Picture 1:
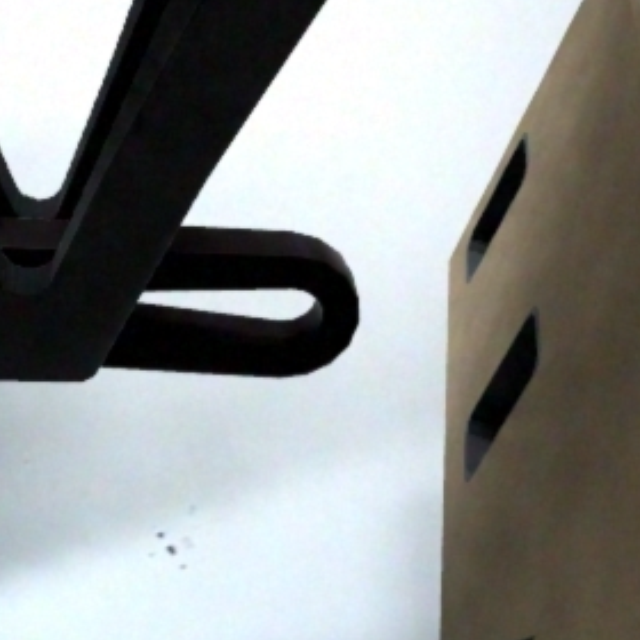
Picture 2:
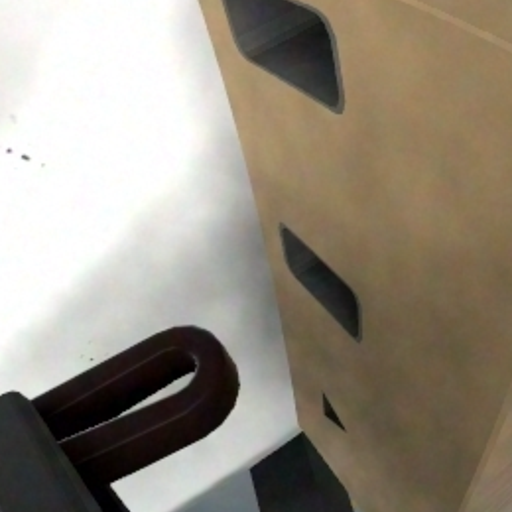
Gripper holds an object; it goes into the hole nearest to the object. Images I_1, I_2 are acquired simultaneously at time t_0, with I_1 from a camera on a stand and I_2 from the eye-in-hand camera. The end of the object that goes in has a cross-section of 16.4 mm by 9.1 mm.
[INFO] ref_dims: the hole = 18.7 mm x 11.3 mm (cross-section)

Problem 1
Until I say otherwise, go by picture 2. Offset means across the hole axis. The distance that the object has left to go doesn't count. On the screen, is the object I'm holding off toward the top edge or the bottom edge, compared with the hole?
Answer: bottom
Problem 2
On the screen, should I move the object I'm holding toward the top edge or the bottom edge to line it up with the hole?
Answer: top
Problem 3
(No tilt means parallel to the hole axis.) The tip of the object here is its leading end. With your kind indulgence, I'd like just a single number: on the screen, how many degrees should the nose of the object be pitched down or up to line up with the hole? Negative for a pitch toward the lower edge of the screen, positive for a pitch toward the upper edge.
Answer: +3°
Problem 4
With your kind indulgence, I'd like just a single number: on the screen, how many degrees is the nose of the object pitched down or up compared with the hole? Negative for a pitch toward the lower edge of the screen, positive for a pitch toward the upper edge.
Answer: -3°
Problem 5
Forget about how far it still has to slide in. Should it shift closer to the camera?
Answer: No
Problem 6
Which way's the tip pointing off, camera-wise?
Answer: Toward the camera.
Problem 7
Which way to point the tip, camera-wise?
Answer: Away from the camera.
